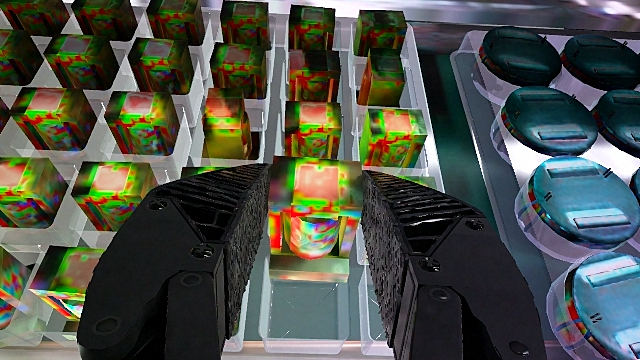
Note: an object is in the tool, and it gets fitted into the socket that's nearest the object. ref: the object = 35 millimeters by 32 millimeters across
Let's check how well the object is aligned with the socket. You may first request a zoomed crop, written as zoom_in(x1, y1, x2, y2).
zoom_in(190, 100, 450, 360)
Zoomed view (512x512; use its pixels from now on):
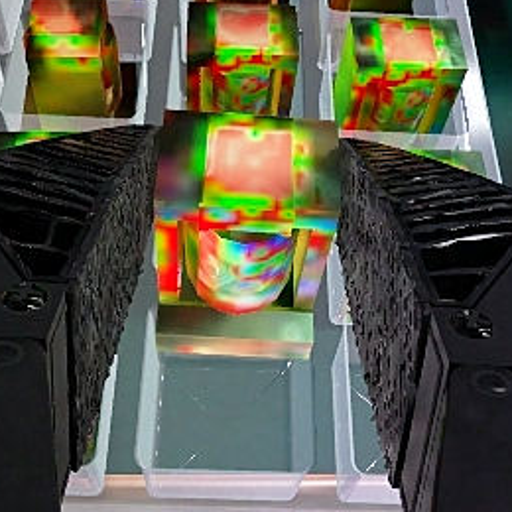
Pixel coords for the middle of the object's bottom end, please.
(234, 290)
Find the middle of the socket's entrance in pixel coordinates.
(228, 382)
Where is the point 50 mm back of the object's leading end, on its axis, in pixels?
(248, 165)
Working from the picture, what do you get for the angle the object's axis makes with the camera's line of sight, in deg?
26°
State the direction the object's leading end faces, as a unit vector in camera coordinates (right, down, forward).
[-0.07, 0.58, 0.81]
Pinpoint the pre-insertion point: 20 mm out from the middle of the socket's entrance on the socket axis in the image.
(232, 350)
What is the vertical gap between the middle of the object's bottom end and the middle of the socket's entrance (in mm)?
18.5 mm
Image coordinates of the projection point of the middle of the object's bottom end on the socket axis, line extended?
(231, 352)
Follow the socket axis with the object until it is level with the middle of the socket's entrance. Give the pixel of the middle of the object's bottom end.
(231, 323)
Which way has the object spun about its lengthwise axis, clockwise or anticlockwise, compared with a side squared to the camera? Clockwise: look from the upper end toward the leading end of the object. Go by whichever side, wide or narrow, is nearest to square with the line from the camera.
anticlockwise
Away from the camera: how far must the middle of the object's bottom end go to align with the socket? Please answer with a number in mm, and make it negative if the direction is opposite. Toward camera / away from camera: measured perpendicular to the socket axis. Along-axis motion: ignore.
-14.9
